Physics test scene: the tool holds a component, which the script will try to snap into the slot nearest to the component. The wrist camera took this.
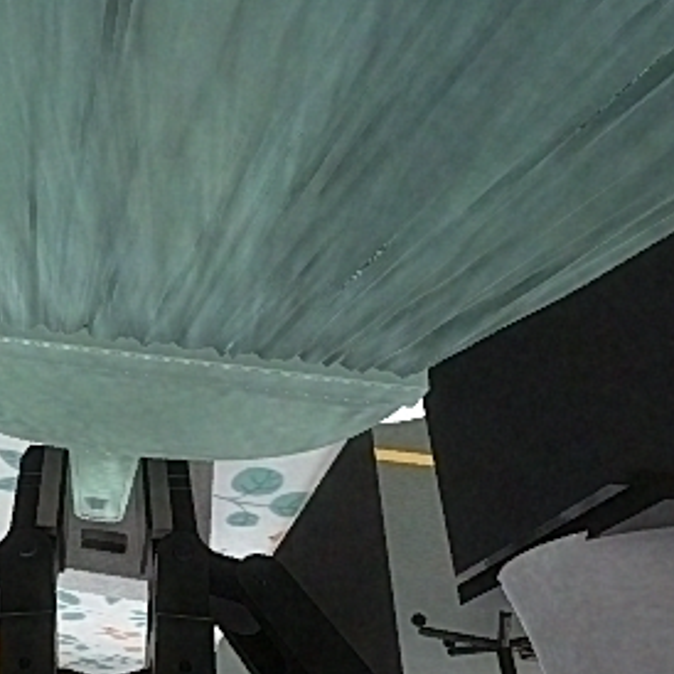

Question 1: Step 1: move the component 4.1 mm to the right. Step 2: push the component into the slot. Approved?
Not yet. Tilt the component's back end 11.3 degrees away from the viewer, pivoting on its leading end. Turn it 2.3 degrees clockwise, as seen from its back end. Then make that move, and push it straight in.
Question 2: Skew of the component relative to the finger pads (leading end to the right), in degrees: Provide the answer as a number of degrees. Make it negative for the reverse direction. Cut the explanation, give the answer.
-1.8
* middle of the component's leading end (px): (99,511)
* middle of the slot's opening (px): (104,540)
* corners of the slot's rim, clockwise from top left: (82,526), (128,534), (126,554), (79,547)
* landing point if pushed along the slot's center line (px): (94,539)
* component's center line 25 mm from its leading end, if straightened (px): (103,480)
